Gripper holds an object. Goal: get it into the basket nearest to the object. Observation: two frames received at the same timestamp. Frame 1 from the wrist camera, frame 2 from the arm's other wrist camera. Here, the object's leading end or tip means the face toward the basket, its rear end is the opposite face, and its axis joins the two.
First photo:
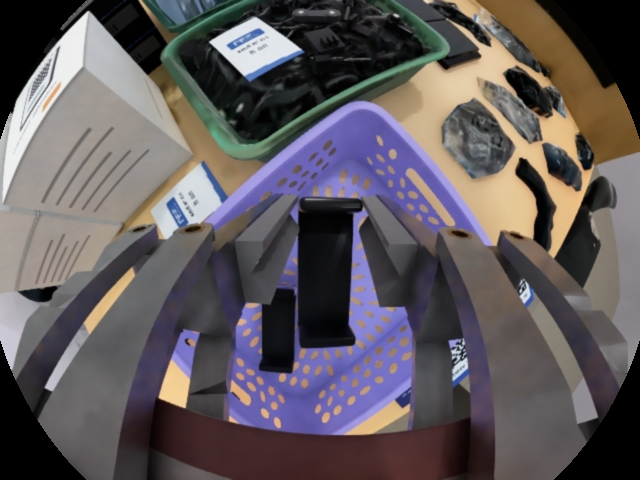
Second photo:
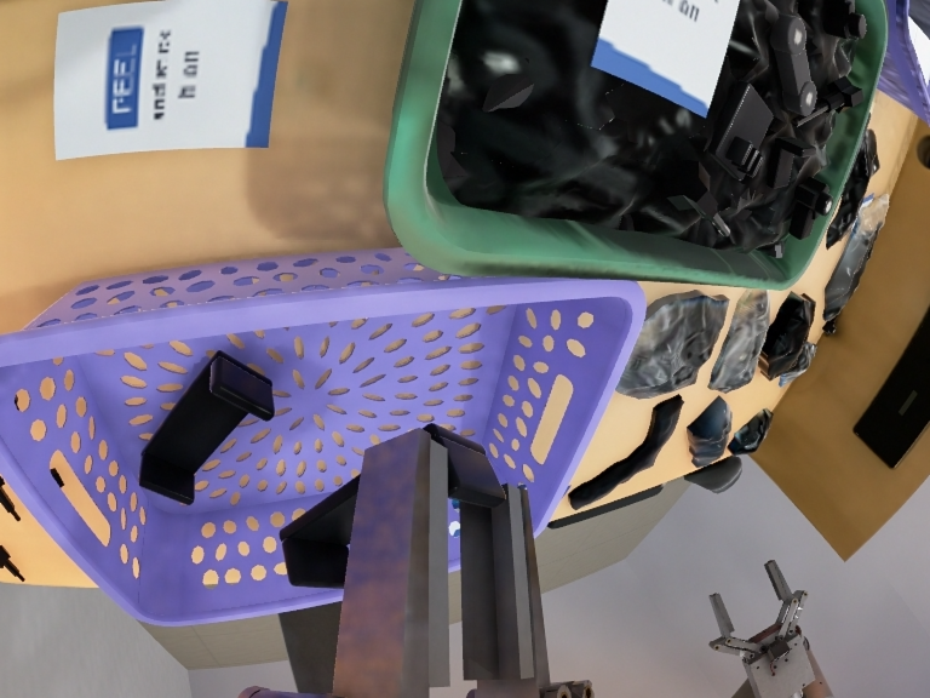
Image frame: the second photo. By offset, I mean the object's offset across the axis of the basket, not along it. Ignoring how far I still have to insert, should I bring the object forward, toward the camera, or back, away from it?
I should bring it back.
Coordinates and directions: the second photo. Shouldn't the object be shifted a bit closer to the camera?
No
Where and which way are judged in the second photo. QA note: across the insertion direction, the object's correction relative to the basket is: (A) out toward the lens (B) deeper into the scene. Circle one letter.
B
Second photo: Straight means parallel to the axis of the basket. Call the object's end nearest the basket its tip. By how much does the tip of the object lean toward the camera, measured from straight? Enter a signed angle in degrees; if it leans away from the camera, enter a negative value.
8°
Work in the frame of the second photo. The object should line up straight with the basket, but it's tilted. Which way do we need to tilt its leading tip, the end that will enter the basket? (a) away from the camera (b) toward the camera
a
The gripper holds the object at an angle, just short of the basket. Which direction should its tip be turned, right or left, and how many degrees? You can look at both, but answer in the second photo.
Left, 2 degrees
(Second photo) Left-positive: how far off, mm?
-15.4 mm
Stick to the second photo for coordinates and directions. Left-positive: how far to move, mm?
15.4 mm
